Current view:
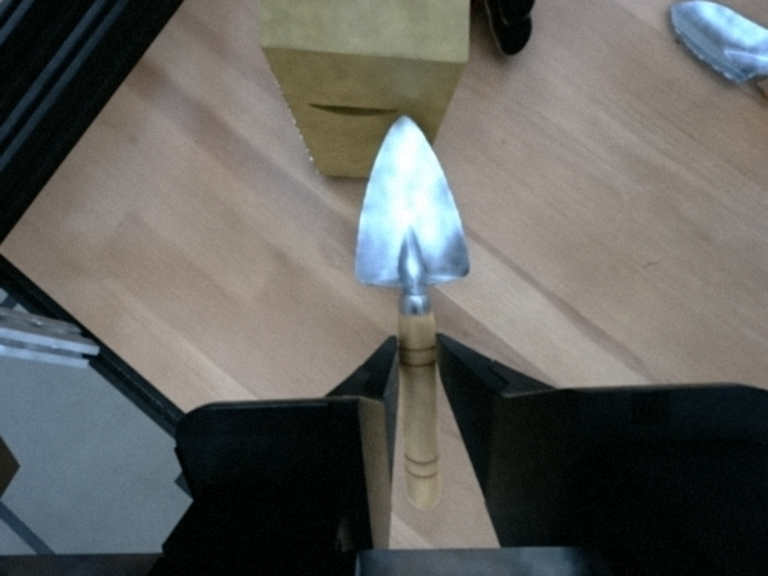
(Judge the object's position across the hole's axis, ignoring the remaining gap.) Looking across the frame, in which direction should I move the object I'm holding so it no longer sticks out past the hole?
To the left.

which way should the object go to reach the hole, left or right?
left

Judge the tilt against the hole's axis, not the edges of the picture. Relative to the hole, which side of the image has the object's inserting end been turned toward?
Left

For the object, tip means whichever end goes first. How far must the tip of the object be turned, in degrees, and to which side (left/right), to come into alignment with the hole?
5 degrees, right

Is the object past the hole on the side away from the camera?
No

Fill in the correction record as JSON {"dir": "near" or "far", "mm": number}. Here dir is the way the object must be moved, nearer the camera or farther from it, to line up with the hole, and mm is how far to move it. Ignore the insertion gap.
{"dir": "far", "mm": 3.5}

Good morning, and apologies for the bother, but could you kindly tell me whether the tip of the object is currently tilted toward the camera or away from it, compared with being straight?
Toward
